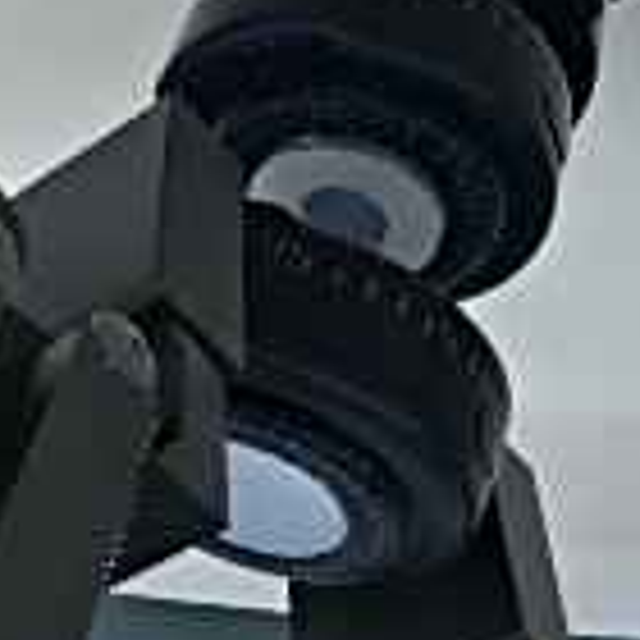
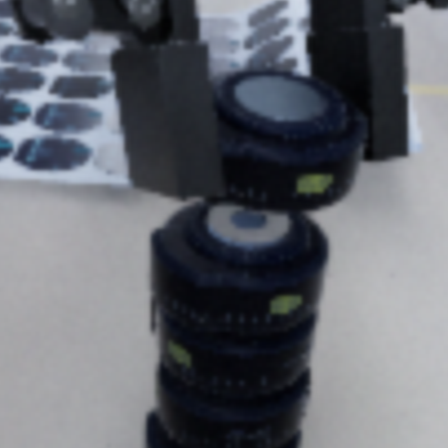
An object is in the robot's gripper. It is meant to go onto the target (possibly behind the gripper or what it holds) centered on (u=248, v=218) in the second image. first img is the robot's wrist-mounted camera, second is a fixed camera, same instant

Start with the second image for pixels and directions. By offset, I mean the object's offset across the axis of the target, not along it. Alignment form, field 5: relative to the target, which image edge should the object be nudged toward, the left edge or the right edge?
Left edge
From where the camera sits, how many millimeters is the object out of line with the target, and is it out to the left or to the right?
1.5 mm, to the right
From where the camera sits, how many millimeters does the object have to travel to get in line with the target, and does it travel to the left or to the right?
1.5 mm, to the left
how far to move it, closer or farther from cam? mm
farther, 0.7 mm
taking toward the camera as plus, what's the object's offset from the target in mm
+0.7 mm
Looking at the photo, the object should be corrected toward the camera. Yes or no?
No
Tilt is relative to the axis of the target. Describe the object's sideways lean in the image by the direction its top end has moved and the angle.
Right, 2.5°
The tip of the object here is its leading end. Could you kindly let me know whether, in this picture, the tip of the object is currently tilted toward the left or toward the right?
The tip is tilted toward the left.
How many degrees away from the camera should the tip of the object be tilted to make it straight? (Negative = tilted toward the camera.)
-5.1°
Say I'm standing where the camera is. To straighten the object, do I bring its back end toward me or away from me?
Away
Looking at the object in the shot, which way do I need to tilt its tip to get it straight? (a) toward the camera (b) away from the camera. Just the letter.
a
